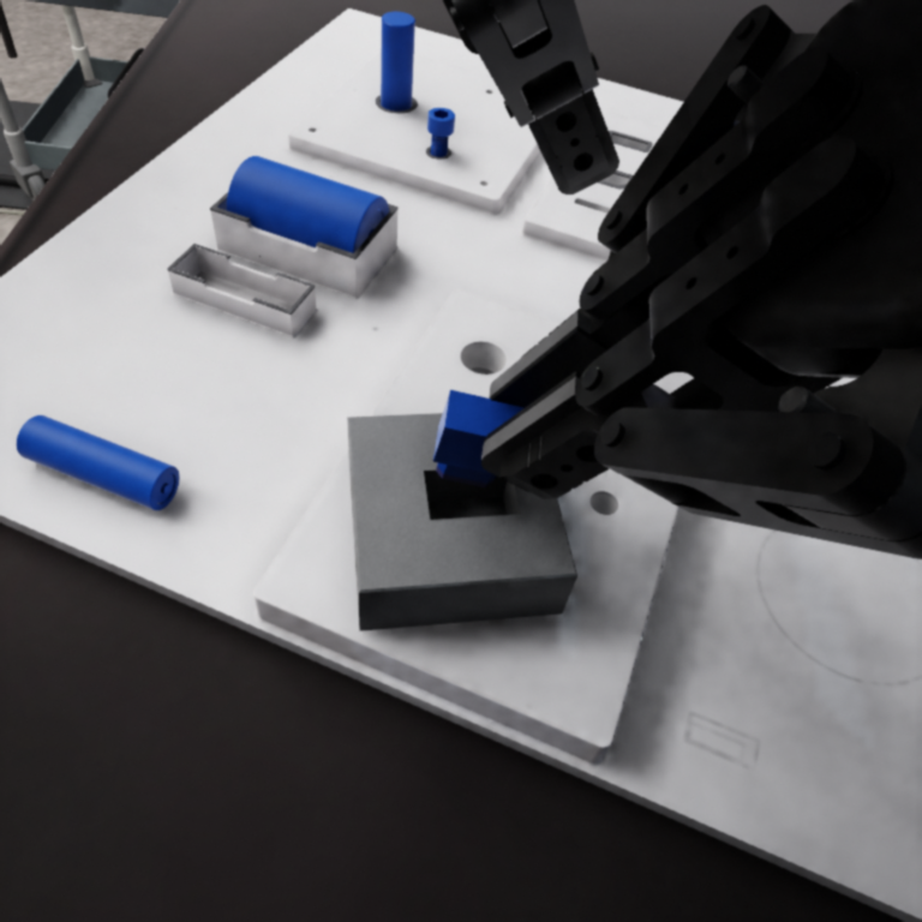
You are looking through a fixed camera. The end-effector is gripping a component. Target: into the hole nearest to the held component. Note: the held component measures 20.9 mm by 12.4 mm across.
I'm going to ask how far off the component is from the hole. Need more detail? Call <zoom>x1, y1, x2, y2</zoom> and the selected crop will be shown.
<zoom>350, 330, 560, 540</zoom>
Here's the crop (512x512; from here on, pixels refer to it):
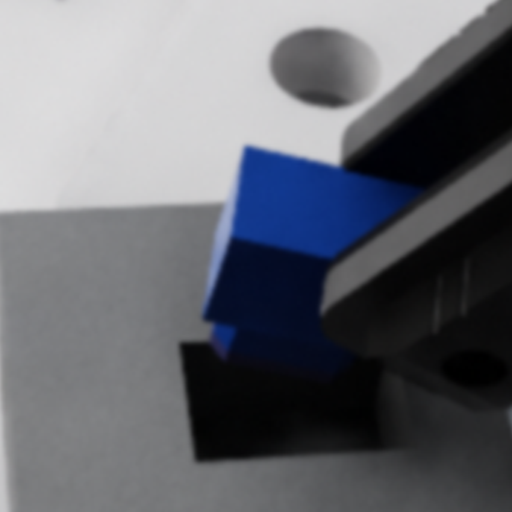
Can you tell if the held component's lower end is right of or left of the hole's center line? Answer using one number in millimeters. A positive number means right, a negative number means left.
-2.7
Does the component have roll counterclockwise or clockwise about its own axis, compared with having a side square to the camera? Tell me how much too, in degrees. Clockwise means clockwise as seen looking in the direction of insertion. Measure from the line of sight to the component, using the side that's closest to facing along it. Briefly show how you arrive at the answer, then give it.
Across its lower end, its midline runs from (211, 328) to (350, 358)
Square to the camera, that would run from (214, 316) to (347, 370)
So it's rolled about 12° counterclockwise
Final answer: Counterclockwise, 12 degrees
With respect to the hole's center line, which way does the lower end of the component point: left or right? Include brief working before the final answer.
Lower end at (281, 343)
20 mm back along its center line: (321, 243)
If it were straight, that would be at (298, 230)
The difference has a component of 25.0 px right
At about 9.37 px/mm, that's 25.0 / 9.37 = 2.7 mm
Its top leans asin(2.7 / 20) = 8° that way, so its lower end points left
Final answer: Left
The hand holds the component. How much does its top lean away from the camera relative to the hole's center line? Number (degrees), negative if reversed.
-3
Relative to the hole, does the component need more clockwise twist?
No.
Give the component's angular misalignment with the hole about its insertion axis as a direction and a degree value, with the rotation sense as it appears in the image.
clockwise 14 deg
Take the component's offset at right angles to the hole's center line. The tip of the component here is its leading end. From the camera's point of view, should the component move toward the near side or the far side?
Toward the near side.
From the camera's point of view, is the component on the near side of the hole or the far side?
The far side.
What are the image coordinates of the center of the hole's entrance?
(296, 394)
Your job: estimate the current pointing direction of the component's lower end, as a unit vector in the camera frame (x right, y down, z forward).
[-0.21, 0.55, 0.81]
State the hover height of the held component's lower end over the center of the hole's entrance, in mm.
3.0 mm
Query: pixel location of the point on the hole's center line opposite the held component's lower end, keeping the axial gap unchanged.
(299, 379)
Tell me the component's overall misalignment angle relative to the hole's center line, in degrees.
8 degrees
